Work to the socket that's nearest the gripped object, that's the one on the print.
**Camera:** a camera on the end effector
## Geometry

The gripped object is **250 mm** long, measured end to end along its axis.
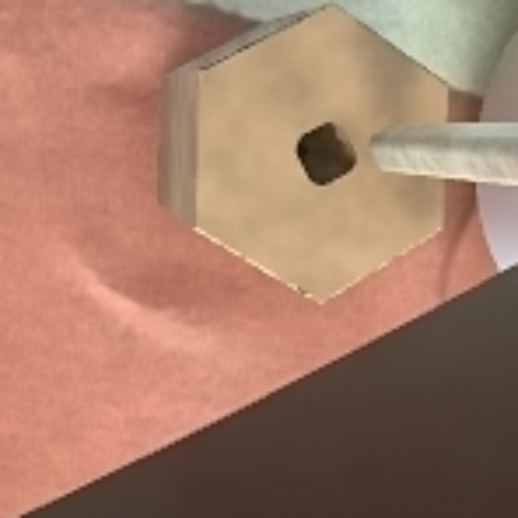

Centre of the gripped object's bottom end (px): (389, 147)
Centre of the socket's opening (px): (326, 153)
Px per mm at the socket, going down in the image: 6.0
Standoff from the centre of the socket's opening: 6.7 mm
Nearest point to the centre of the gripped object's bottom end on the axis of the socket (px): (338, 155)
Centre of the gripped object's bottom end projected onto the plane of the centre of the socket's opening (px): (375, 145)
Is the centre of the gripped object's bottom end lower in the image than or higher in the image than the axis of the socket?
Higher
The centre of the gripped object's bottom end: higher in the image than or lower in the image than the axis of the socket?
Higher
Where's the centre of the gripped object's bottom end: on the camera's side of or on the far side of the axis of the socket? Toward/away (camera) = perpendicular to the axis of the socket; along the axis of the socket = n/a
Far side
